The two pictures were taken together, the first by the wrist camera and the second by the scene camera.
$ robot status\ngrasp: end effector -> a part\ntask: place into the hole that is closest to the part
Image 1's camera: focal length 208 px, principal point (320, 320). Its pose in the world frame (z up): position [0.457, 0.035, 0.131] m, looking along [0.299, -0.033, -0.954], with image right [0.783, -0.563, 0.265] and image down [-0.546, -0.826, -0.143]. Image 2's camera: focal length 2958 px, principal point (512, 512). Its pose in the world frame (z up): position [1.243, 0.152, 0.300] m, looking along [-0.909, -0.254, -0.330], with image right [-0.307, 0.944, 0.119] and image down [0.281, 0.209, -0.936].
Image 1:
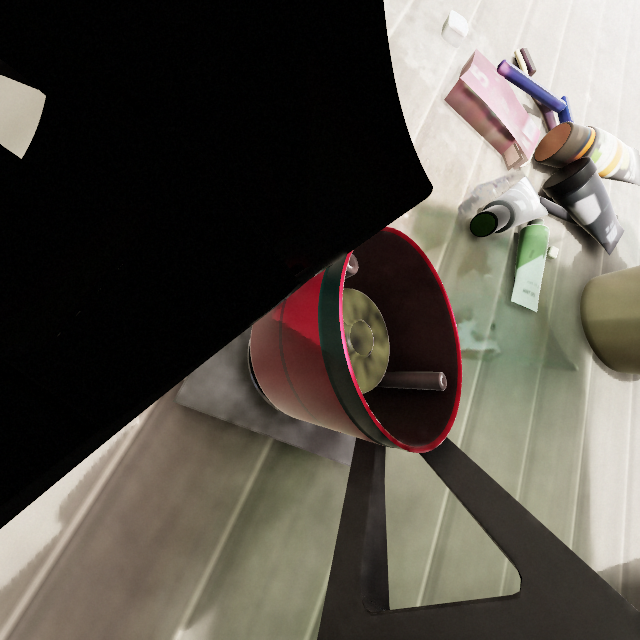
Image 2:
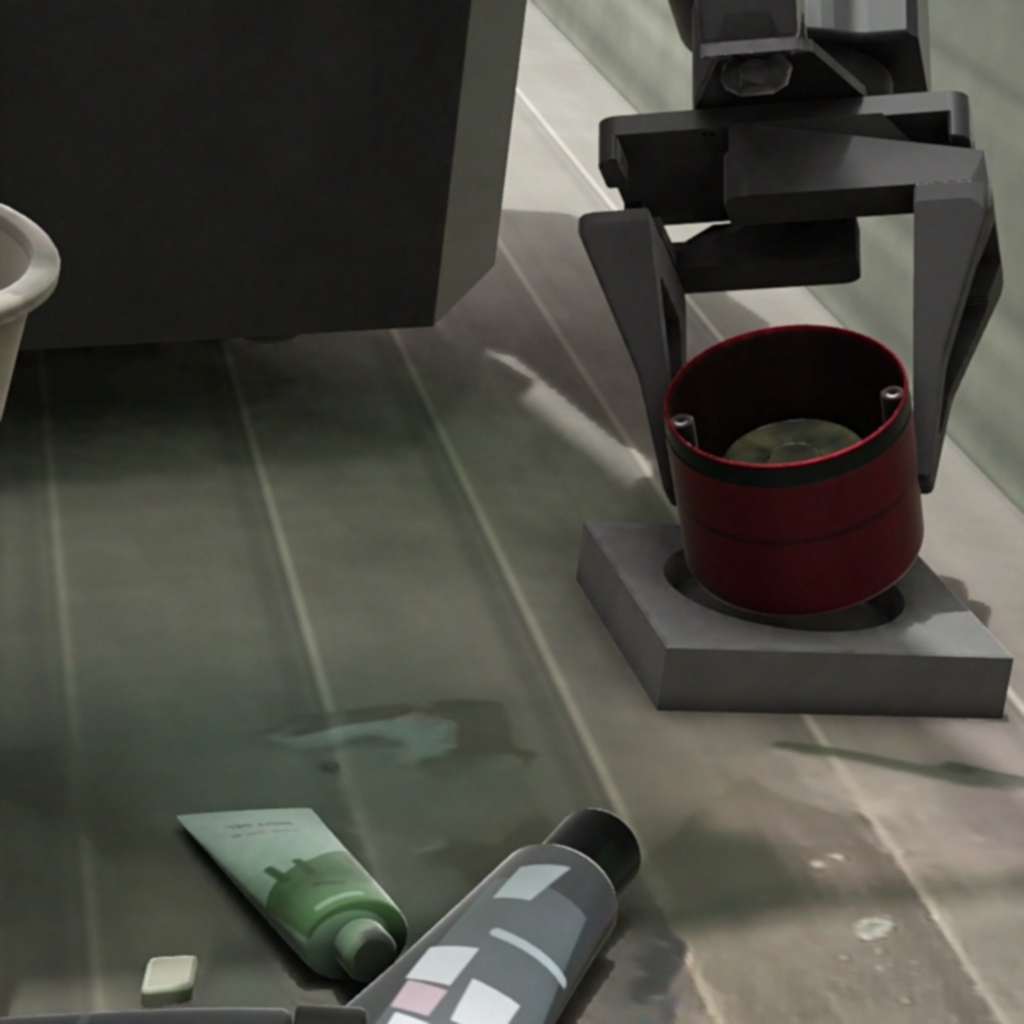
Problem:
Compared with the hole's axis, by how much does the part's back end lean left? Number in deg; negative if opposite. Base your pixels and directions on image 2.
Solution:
13.0

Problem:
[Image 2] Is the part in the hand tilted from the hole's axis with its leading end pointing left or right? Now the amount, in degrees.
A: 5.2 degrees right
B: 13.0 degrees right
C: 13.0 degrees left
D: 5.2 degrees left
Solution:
B

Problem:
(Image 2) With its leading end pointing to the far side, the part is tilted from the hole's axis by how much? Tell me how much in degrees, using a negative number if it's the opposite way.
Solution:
19.9

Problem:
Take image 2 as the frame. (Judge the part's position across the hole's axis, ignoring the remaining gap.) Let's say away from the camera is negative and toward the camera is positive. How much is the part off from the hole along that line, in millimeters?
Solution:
+1 mm
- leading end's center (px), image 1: (316, 345)
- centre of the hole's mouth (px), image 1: (312, 352)
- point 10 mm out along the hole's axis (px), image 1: (317, 352)
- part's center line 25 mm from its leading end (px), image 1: (354, 339)
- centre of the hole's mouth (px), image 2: (783, 584)
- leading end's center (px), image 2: (804, 542)
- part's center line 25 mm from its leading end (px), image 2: (794, 469)
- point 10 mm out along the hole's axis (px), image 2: (789, 551)
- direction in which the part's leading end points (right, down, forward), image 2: [0.16, 0.79, 0.59]
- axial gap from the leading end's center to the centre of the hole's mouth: 14 mm
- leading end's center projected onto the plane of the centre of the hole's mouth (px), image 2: (796, 588)
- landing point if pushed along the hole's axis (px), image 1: (309, 346)
